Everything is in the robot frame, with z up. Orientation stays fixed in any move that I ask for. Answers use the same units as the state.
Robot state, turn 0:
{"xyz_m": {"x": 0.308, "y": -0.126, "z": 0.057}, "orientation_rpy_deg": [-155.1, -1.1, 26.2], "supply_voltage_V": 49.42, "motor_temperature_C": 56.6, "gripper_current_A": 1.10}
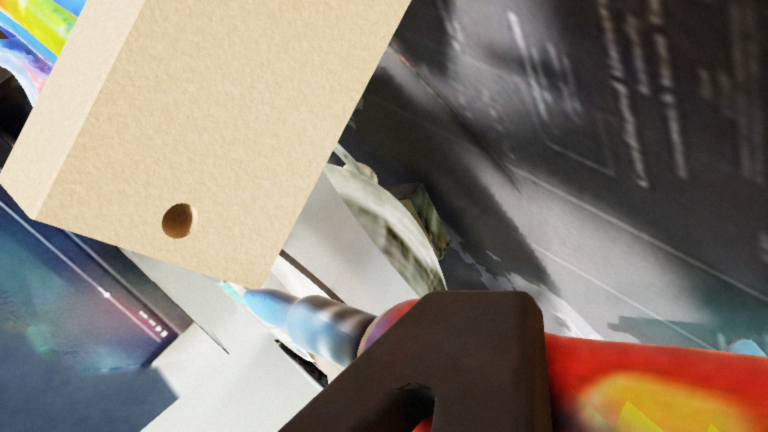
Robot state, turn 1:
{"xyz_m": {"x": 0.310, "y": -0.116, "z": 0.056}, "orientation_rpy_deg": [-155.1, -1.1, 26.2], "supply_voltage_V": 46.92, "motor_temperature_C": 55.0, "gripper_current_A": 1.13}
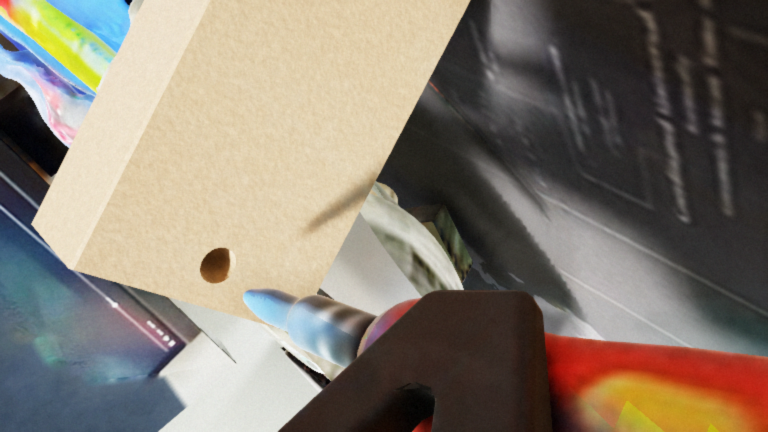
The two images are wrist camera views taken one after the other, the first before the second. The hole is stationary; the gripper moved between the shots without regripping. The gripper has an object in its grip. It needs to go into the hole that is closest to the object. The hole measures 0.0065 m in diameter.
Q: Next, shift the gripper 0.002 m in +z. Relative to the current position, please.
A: {"x": 0.000, "y": 0.000, "z": 0.002}
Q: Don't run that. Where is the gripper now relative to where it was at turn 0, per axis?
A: {"x": 0.002, "y": 0.010, "z": -0.001}
